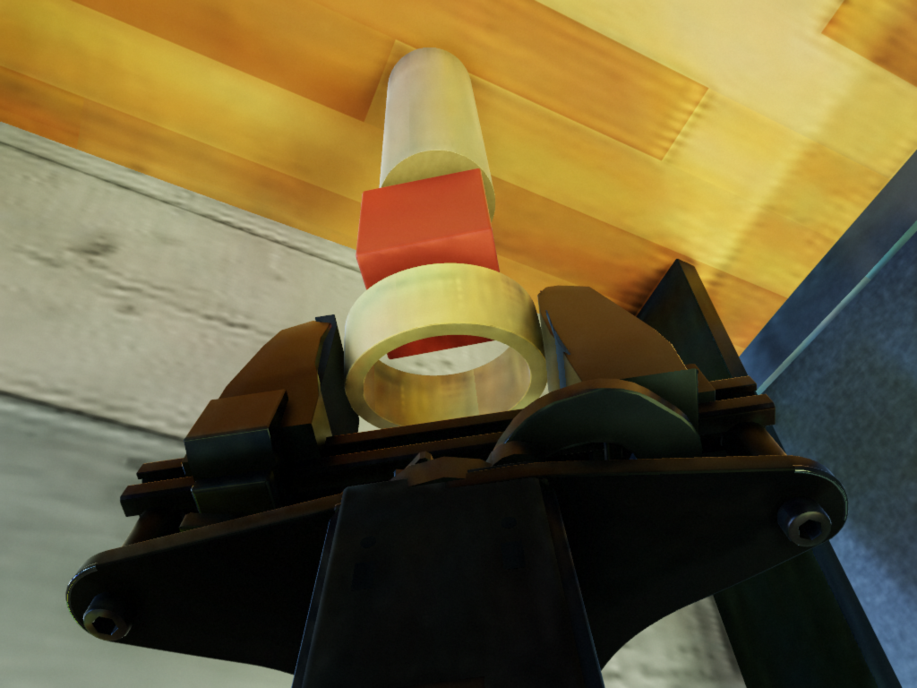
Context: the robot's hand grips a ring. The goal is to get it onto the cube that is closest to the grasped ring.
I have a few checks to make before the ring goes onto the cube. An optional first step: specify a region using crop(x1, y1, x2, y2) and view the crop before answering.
crop(260, 230, 530, 500)
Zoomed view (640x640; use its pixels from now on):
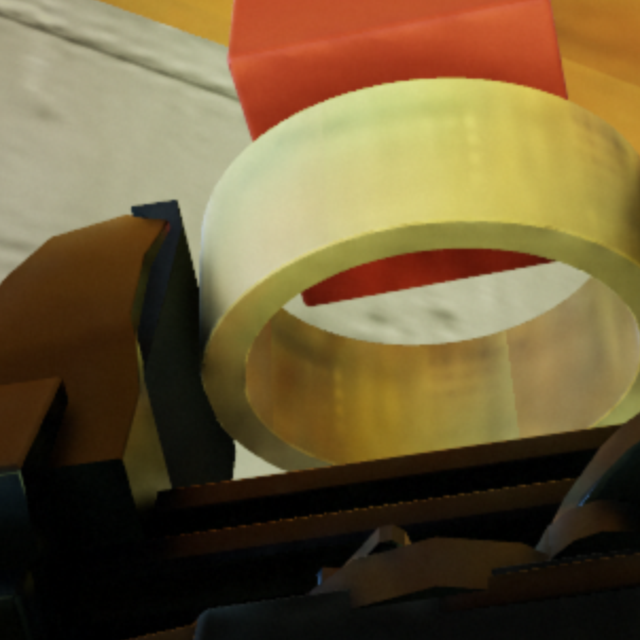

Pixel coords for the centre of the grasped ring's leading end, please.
(431, 236)

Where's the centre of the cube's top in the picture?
(419, 164)

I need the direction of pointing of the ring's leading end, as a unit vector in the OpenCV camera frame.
[-0.09, -0.79, 0.61]

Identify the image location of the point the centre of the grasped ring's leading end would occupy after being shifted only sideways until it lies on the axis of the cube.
(422, 215)

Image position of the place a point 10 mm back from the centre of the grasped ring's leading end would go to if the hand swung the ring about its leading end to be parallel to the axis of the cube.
(435, 305)

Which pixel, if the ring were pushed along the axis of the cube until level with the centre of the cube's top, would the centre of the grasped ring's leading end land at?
(428, 183)

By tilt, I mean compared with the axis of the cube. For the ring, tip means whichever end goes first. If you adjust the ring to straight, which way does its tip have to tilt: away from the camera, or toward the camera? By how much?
Away from the camera, 15 degrees

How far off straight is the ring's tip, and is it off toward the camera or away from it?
15°, toward the camera

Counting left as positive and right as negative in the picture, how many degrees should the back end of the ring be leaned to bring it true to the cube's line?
2°

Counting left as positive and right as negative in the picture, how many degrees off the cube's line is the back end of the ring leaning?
-2°

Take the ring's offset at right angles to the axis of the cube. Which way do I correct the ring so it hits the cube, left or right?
left

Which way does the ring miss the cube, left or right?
right

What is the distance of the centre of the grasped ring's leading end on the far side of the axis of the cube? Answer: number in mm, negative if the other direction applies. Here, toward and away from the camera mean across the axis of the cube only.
+2.2

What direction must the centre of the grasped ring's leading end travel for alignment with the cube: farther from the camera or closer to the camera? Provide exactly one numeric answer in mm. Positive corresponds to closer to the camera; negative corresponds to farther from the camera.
+2.2
